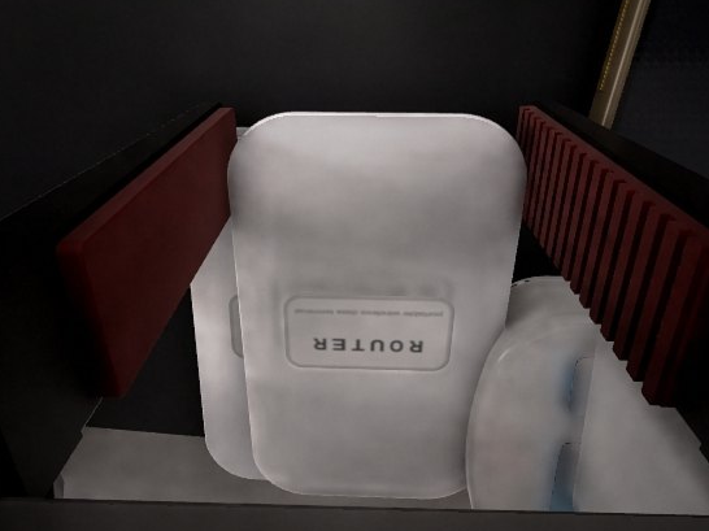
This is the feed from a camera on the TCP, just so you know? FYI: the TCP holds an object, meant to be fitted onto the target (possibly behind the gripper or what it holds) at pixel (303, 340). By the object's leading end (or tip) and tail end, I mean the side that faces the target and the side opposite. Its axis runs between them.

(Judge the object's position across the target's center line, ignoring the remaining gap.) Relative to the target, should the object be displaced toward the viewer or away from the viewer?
Away from the viewer

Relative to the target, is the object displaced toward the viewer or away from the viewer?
Toward the viewer

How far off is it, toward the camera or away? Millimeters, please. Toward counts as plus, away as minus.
+12 mm

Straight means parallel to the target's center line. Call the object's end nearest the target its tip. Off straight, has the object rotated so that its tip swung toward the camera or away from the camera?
Toward the camera

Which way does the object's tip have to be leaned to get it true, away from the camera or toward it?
Away

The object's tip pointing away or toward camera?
toward

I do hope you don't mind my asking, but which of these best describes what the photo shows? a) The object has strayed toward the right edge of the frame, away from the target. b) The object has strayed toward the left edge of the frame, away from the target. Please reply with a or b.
a

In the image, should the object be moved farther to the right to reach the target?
No
